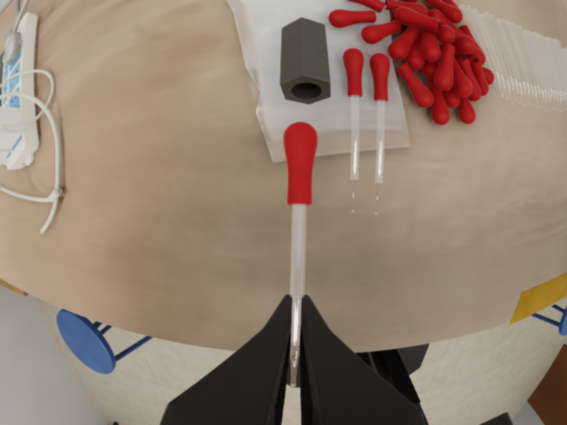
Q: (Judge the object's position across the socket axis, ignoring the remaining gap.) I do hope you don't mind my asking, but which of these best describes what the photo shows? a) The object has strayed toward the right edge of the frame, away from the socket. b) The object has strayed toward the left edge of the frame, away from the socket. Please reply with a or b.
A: b
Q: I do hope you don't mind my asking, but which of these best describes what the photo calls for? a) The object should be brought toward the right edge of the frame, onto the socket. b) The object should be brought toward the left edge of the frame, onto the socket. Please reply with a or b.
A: a
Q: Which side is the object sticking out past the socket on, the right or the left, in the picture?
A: left
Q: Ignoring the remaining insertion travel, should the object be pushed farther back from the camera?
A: Yes.
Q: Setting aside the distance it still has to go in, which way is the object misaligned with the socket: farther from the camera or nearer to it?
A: Nearer
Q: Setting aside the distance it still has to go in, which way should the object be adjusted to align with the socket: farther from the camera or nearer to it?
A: Farther
